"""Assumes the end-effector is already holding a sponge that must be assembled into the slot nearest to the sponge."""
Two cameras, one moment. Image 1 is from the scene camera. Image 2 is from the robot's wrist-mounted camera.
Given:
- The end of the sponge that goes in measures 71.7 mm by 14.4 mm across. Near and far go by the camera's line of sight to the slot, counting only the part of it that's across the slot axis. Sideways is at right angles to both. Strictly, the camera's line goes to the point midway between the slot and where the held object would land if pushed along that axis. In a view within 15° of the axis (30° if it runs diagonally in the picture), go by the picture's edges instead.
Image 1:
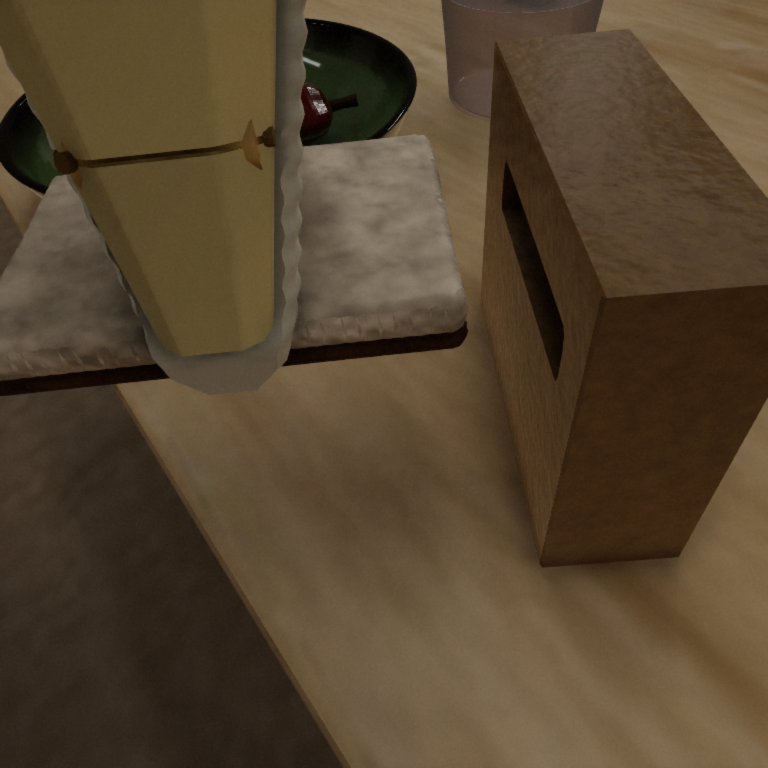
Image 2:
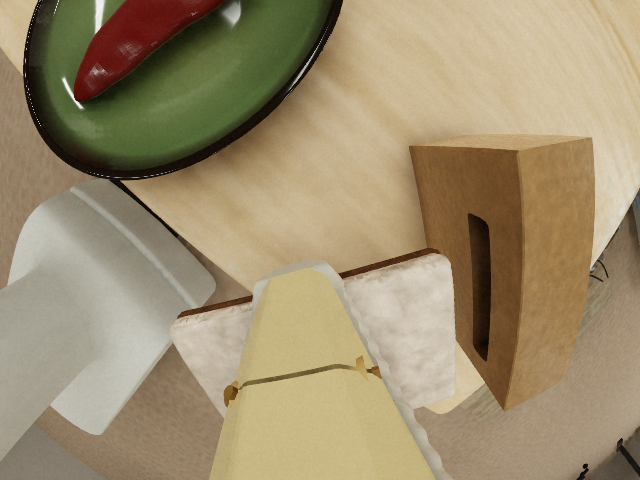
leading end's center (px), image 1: (450, 226)
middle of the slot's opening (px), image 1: (527, 258)
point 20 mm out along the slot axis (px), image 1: (450, 264)
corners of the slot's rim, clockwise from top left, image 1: (505, 156), (566, 332), (556, 385), (501, 207)
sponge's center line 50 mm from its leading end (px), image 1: (246, 249)
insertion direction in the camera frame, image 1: [1.00, -0.08, -0.02]
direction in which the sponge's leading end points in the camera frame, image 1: [0.99, -0.11, -0.02]
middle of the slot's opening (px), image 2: (481, 295)
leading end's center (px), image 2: (453, 329)
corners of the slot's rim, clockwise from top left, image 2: (467, 211), (488, 221), (486, 365), (472, 345)
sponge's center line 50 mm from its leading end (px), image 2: (332, 364)
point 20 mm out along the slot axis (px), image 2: (441, 309)
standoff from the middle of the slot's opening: 20.5 mm
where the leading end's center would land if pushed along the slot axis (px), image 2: (495, 313)
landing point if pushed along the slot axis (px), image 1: (534, 219)
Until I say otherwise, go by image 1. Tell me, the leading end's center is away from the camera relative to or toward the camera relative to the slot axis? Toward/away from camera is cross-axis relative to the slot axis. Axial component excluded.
toward
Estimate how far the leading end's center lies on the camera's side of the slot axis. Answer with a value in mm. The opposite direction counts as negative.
9.1
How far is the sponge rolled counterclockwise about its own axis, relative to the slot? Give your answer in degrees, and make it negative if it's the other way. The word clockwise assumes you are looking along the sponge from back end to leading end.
-0.2
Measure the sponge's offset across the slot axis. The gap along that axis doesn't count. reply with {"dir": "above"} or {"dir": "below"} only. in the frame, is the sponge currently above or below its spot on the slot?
{"dir": "above"}
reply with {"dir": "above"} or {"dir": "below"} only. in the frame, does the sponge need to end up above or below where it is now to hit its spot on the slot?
{"dir": "below"}
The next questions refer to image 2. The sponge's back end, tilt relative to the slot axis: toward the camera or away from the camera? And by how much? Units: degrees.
away, 1.5 degrees
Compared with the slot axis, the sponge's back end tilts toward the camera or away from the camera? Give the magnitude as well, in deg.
away, 1.5 degrees
